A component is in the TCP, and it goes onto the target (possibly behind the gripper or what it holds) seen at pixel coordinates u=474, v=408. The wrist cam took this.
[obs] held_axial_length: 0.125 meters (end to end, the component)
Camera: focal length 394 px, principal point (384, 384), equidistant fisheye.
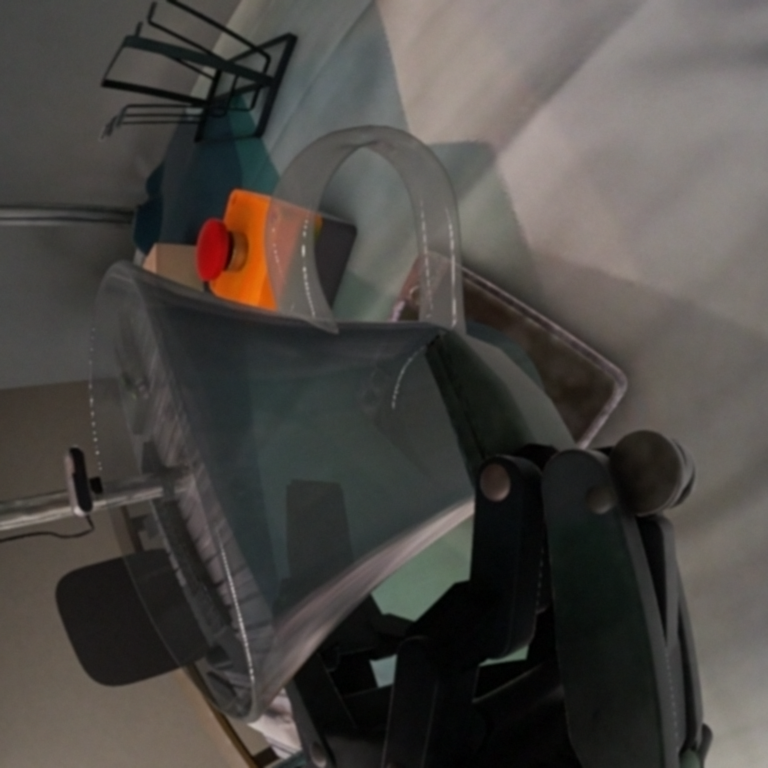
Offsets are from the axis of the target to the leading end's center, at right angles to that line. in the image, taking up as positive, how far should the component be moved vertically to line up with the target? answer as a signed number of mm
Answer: -1 mm

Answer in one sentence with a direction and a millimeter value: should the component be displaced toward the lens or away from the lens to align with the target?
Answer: It should be displaced 12 mm away from the lens.

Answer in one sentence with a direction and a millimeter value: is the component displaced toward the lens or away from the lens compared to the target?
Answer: It is displaced 12 mm toward the lens.

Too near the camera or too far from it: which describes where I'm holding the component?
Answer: Too near the camera.
